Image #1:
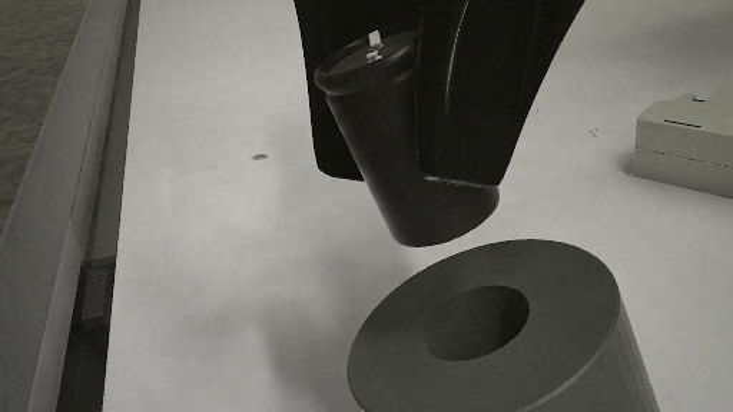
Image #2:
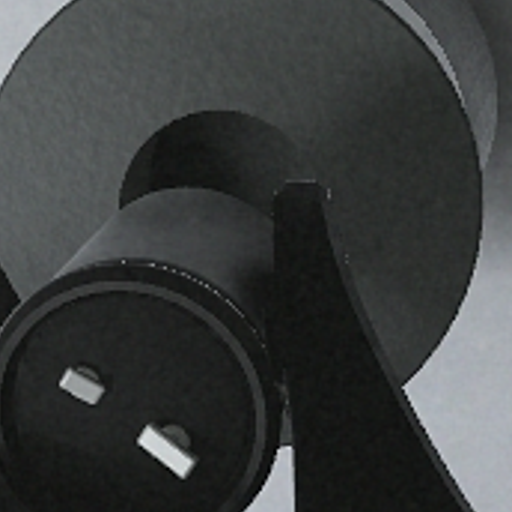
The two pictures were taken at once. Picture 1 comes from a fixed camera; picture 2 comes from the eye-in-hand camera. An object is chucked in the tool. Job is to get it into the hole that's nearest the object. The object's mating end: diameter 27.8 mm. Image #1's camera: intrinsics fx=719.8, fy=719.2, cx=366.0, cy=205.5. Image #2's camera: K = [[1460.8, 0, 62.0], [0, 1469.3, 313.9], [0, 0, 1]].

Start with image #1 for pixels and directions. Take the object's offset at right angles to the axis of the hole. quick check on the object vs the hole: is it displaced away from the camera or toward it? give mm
away from the camera, 2.1 mm
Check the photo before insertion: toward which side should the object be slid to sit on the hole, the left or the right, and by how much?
The left, 4.1 mm
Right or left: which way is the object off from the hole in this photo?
It's off to the right.
